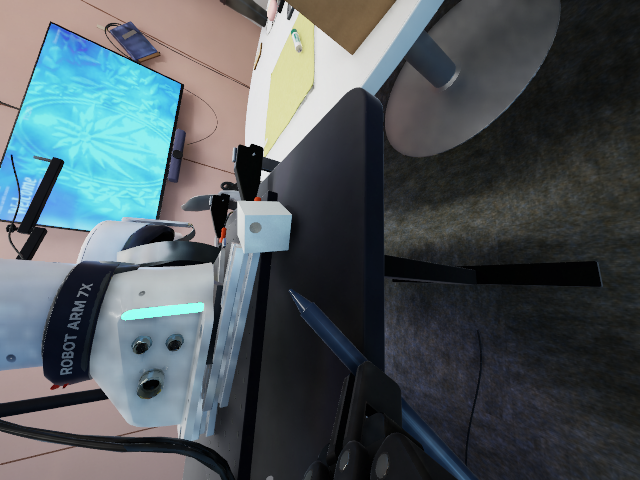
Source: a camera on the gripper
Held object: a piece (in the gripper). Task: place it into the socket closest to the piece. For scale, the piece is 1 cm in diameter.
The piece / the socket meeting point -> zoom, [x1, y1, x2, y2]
[210, 190, 370, 350]
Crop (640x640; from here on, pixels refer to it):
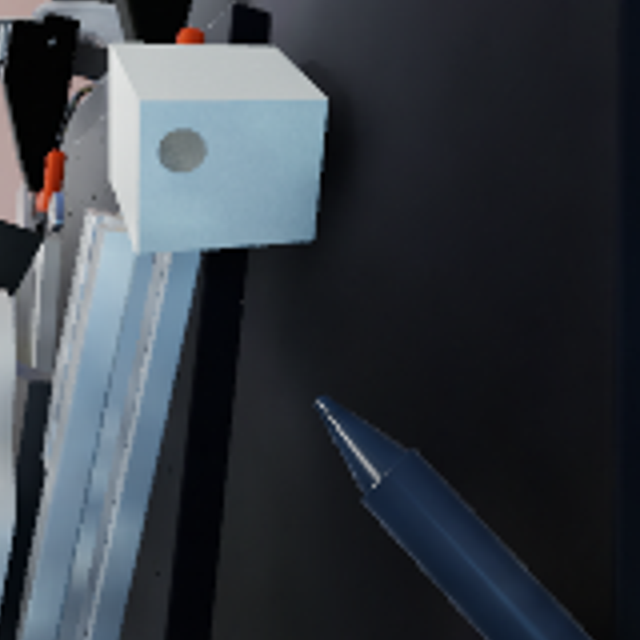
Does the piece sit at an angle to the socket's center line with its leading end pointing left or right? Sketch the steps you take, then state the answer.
Leading end at (319, 398)
30 mm back along its center line: (468, 562)
If it were straight, that would be at (404, 554)
The difference has a component of 57.3 px right
At about 8.25 px/mm, that's 57.3 / 8.25 = 6.9 mm
Its rear end leans asin(6.9 / 30) = 13° that way, so its leading end points left
Answer: Left
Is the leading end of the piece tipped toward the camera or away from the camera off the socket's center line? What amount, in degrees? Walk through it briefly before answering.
If it were straight, the piece would be seen about 42° from end-on
It's seen about 80° from end-on
Its rear end leans 80 - 42 = 38° away from the camera, so its leading end points toward the camera
Answer: Toward, 38 degrees
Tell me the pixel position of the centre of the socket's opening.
(182, 151)
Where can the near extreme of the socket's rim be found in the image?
(171, 131)
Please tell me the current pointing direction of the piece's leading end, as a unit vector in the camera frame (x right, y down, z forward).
[-0.70, -0.67, 0.24]
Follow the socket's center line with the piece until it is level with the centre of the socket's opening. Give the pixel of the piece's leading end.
(184, 151)
